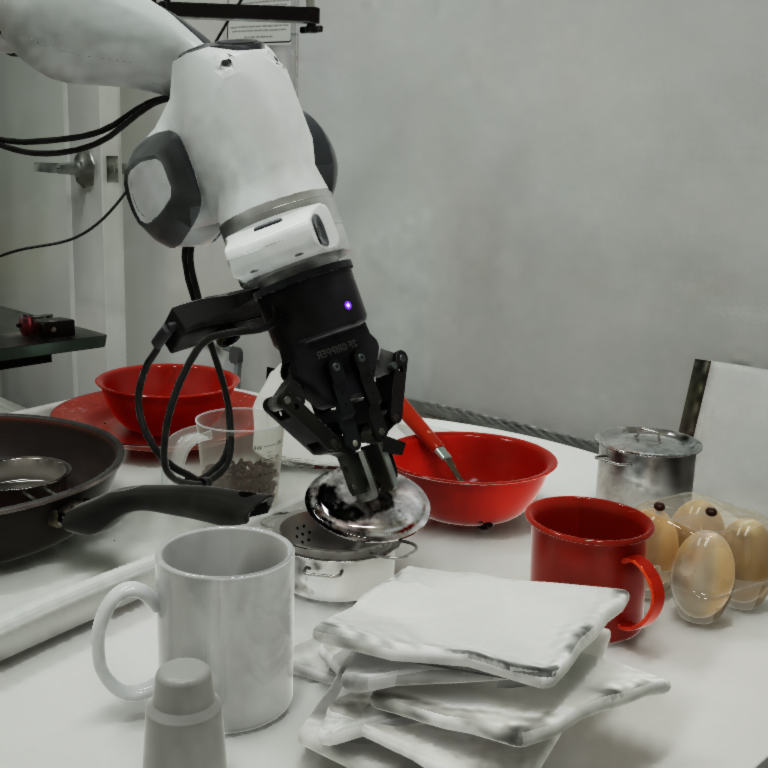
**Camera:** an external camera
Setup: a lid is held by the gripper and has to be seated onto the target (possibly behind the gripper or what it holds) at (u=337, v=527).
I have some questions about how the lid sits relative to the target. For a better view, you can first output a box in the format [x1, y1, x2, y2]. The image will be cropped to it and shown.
[240, 350, 540, 650]
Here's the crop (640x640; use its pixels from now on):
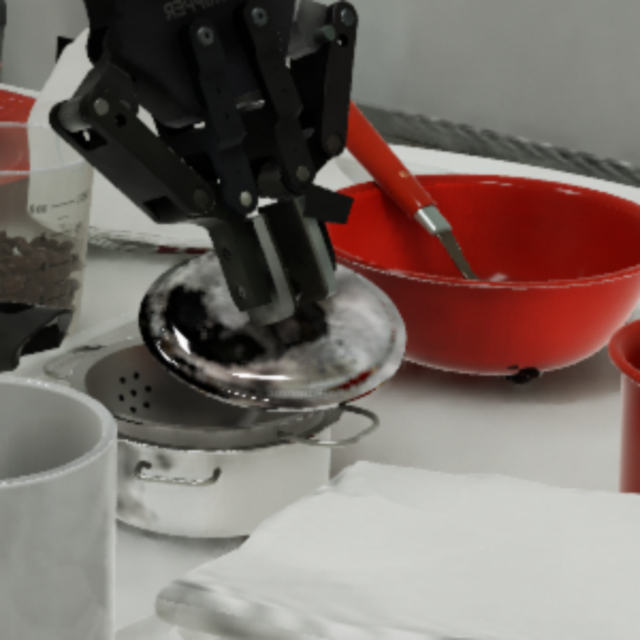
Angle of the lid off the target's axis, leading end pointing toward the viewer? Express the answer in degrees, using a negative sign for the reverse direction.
-17
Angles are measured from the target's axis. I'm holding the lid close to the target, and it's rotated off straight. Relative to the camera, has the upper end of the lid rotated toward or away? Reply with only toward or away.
toward
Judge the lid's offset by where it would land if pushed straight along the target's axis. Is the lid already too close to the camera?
Yes
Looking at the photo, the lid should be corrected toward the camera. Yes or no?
No
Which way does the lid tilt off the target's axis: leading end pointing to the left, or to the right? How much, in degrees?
4 degrees left
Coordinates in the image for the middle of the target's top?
[207, 377]
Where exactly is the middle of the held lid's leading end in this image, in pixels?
[272, 326]
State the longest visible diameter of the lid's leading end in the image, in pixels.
269
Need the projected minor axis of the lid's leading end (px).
160
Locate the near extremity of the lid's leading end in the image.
[269, 411]
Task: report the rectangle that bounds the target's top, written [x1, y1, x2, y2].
[69, 330, 344, 430]
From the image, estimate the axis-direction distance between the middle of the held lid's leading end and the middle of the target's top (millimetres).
22
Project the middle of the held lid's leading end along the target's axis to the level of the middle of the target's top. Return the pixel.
[271, 384]
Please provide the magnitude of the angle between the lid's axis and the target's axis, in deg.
17
